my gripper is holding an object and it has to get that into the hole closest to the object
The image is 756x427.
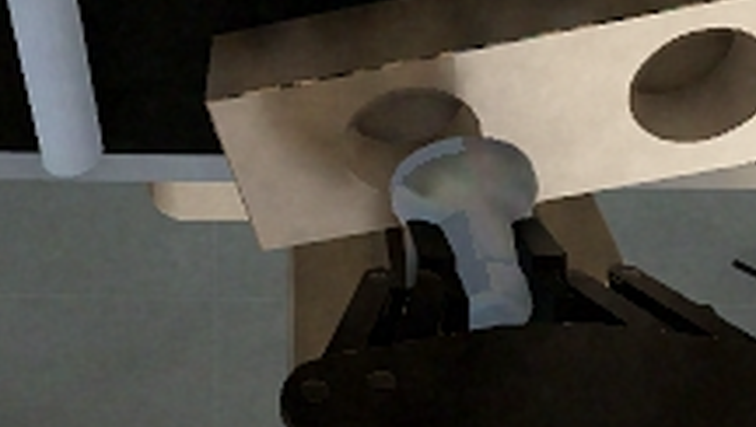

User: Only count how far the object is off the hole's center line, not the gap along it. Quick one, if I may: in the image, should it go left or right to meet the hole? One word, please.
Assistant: left
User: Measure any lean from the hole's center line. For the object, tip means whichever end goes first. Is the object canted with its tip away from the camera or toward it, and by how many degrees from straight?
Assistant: Tip toward the camera, 8°
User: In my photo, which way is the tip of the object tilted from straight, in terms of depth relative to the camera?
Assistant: Toward the camera
